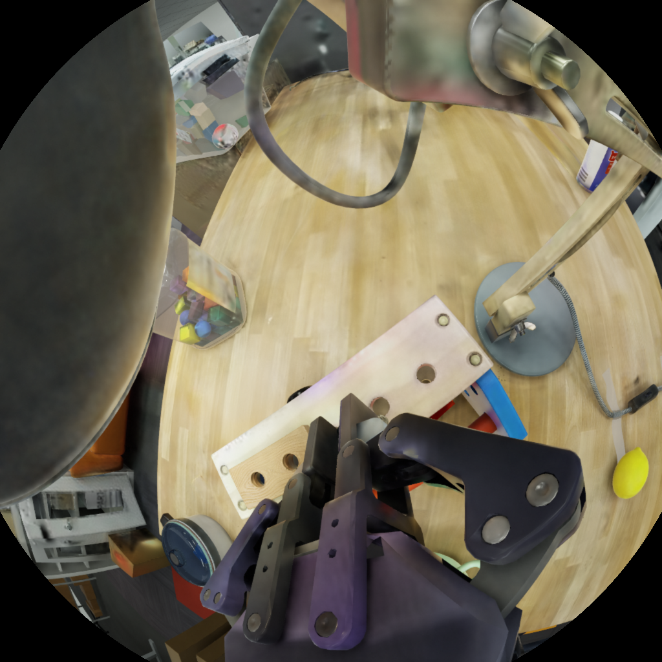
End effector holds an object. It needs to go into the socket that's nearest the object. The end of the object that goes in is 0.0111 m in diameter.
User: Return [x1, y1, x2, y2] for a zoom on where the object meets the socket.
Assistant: [330, 360, 430, 460]
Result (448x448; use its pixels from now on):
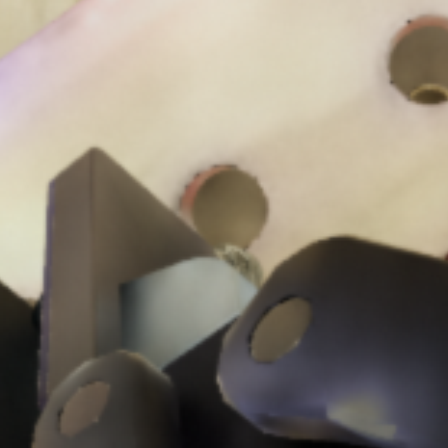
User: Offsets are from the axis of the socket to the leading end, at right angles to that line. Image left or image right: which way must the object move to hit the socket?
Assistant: Image left
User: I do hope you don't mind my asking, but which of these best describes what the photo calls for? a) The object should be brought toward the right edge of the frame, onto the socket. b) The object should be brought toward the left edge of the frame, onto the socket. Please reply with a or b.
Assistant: b
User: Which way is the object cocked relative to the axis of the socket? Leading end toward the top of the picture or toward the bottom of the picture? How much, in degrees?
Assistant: Can't tell exactly from this view: probably between 19 deg up and 43 deg down. A closer look or another angle would help.
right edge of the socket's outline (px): x=267, y=208
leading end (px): x=238, y=274
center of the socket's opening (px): x=223, y=210
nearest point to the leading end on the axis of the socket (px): x=216, y=209
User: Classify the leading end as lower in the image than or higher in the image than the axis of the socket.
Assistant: lower
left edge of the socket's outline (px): x=179, y=211
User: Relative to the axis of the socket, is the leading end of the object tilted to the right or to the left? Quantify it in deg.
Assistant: Can't tell exactly from this view: somewhere between 21 deg left and 41 deg right. I'd look again from closer, or from another side.
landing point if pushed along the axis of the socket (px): x=244, y=272
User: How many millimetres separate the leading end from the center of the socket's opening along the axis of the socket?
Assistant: Can't tell exactly from nearly end-on: probably 0 to 17 mm. A look from the side would settle it.
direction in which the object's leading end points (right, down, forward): [0.48, 0.19, 0.86]
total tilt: 10 deg
